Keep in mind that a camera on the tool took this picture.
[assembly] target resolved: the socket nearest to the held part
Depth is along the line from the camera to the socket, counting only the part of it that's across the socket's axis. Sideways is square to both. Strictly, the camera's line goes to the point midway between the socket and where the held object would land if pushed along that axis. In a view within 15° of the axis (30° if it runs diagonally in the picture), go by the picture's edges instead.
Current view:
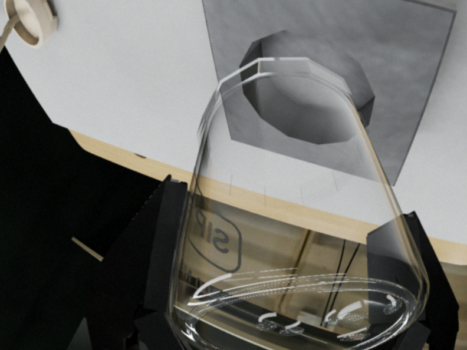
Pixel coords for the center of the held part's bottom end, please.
(282, 130)
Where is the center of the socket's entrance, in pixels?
(303, 94)
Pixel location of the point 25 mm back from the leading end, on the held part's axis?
(285, 163)
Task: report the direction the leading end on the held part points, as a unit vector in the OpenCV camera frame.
[-0.08, -0.59, 0.81]
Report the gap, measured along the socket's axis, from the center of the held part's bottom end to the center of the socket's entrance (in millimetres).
28 mm
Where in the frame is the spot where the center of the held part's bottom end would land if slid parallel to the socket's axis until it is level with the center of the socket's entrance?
(302, 94)
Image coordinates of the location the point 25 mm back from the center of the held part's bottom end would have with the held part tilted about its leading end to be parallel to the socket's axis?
(260, 170)
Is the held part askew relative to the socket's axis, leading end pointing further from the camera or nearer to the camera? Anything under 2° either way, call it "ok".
Further
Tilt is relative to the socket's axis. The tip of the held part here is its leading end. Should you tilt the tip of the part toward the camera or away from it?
toward
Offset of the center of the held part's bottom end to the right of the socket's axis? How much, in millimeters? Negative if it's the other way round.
-1
